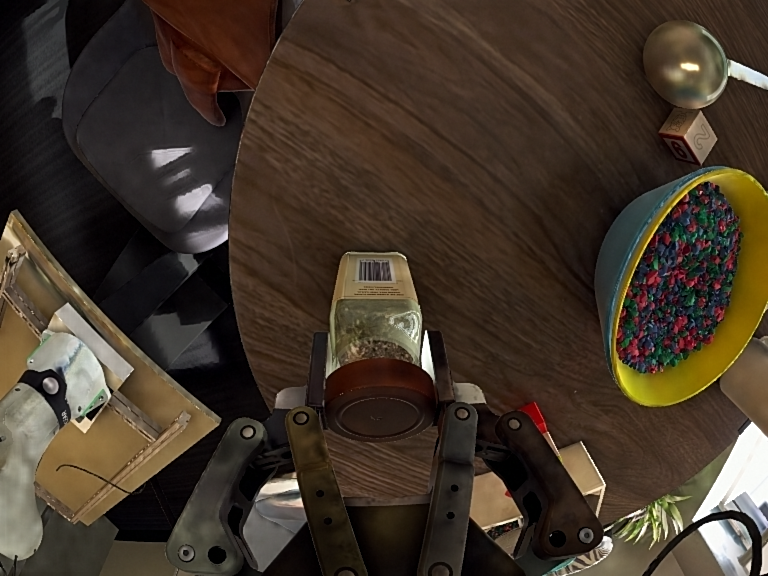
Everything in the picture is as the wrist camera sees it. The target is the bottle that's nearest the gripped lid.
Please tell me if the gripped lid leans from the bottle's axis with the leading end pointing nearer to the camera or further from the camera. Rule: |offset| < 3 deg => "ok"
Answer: nearer
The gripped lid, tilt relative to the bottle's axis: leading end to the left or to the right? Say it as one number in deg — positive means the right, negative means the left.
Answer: -1
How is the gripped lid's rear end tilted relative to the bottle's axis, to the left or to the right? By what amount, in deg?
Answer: right, 1 deg
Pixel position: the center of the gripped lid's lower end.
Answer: (378, 392)
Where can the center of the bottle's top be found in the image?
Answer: (376, 374)
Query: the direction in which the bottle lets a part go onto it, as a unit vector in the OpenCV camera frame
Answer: [-0.04, -0.40, 0.92]
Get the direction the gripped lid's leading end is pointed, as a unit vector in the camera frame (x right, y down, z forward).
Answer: [-0.05, -0.65, 0.76]
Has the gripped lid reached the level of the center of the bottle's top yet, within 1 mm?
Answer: no
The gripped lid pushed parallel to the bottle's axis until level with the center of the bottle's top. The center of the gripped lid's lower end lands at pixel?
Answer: (377, 374)
